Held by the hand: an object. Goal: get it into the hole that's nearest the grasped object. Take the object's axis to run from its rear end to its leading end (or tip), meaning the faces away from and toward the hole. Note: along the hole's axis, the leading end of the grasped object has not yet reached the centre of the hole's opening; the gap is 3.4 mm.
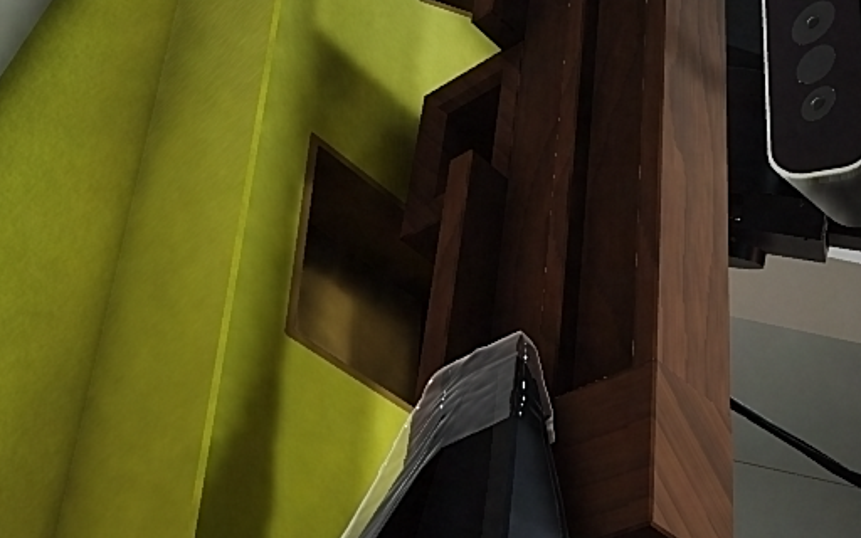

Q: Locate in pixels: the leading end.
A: x=486, y=224

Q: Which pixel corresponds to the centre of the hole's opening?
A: x=399, y=298

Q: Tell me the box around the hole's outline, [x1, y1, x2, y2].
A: [294, 144, 484, 450]

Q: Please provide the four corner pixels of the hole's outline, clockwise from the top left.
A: x=318, y=144, x=484, y=272, x=480, y=450, x=294, y=330

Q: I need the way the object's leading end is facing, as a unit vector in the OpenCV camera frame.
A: [-0.76, 0.36, 0.55]

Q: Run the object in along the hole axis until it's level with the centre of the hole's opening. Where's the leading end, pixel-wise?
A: x=468, y=233

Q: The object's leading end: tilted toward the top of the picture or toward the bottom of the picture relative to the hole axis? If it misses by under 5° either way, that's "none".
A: none

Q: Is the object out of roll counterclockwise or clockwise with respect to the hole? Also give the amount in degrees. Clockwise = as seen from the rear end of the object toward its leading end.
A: 2° clockwise

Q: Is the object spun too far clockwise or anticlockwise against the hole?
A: clockwise

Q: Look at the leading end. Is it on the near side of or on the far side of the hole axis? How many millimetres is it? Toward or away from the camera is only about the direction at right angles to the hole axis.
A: 24 mm to the far side

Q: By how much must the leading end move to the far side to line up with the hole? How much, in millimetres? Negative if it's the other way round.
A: -24

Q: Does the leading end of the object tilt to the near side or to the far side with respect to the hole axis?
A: far side
